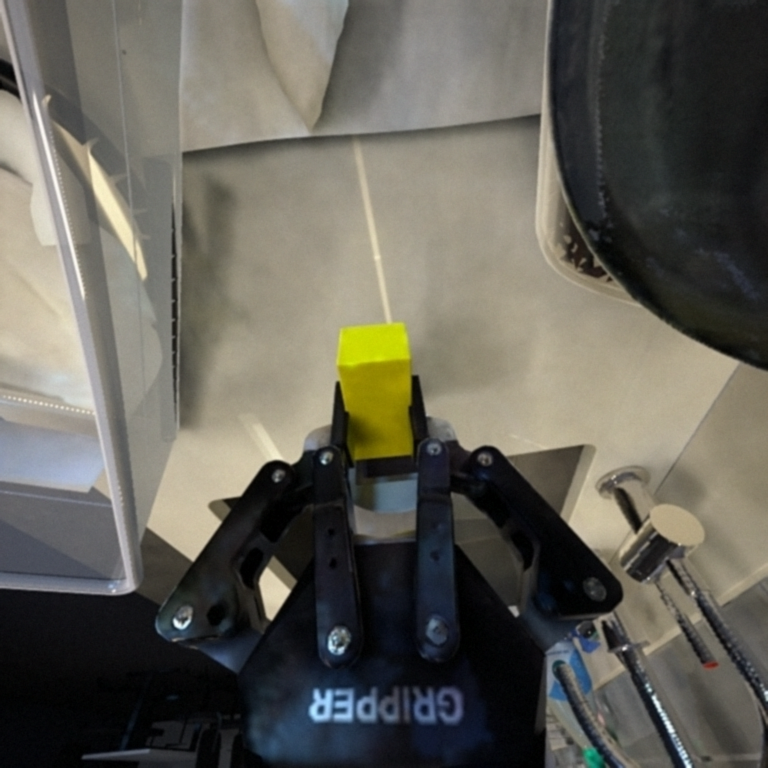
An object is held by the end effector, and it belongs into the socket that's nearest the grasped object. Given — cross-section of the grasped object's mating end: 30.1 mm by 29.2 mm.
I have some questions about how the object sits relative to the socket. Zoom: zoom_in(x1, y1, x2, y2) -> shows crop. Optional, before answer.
zoom_in(280, 290, 500, 510)
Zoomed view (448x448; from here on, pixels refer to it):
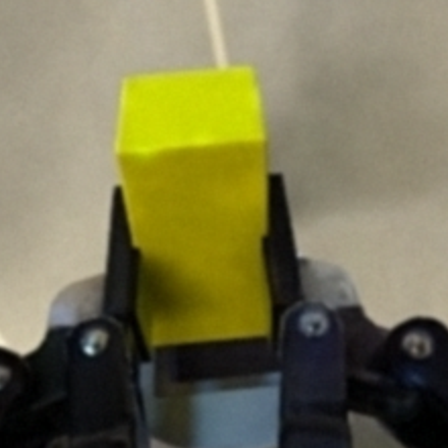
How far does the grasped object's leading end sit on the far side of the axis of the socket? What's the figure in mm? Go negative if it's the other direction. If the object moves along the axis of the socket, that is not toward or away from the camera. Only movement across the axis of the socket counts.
5.9
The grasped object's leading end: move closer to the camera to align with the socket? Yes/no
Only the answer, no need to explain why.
yes
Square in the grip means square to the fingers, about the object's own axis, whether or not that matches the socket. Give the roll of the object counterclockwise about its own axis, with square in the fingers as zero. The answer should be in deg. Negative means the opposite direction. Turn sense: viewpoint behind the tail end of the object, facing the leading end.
1
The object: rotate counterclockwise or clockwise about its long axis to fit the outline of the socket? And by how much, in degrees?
counterclockwise, 1°
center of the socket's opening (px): (225, 329)
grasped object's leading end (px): (208, 298)
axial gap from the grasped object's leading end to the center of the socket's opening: 6.3 mm
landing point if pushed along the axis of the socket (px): (209, 313)
